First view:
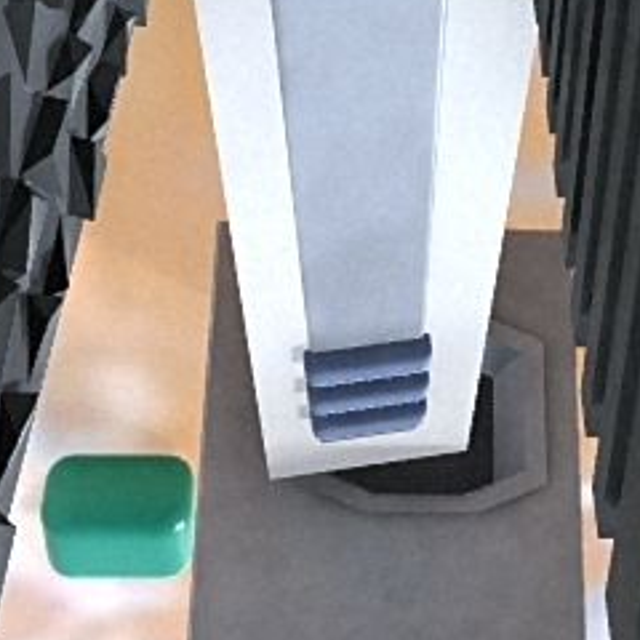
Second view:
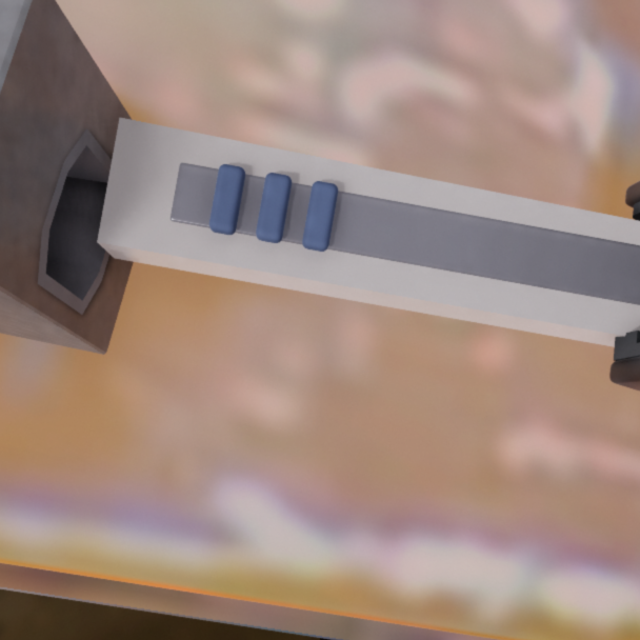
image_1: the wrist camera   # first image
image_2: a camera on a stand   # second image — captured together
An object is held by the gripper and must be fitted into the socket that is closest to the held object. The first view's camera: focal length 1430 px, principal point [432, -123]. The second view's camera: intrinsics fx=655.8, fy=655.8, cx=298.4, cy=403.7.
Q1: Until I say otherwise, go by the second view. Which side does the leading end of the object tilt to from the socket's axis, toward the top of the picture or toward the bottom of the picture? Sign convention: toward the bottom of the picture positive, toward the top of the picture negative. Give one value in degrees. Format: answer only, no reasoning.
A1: -1
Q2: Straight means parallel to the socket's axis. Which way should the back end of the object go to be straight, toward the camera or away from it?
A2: Toward the camera, by 12°.
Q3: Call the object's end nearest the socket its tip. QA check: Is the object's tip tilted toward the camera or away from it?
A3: The tip is tilted 12° toward the camera.
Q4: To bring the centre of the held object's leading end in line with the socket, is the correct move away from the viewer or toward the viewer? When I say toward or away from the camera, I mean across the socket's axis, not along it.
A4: toward
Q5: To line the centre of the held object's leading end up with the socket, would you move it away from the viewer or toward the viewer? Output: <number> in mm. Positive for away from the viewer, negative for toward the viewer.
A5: -1.8
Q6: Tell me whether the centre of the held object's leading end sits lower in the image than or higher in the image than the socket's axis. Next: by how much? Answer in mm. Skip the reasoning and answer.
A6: higher, 6.0 mm
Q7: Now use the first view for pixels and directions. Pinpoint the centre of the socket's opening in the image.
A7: [422, 409]
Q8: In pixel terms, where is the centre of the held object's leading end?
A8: [362, 412]
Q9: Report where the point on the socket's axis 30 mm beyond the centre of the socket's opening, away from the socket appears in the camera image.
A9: [456, 373]
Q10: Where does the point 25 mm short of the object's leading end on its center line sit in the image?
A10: [360, 319]
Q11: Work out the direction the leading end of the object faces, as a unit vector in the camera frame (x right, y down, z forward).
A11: [-0.03, 0.61, 0.79]
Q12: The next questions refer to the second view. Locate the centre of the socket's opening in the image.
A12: [84, 225]
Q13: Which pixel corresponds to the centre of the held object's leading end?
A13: [116, 191]
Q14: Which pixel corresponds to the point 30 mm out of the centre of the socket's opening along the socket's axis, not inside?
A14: [266, 256]
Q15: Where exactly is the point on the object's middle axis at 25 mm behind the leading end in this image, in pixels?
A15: [274, 219]
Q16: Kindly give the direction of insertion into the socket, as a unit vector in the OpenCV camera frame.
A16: [-0.96, -0.20, 0.19]
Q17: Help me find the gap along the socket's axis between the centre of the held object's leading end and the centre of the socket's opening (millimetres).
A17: 4.0 mm
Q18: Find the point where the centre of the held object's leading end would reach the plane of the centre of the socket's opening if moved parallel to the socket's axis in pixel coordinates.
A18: [93, 187]
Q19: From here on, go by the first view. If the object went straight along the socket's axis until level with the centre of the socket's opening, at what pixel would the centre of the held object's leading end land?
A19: [360, 415]
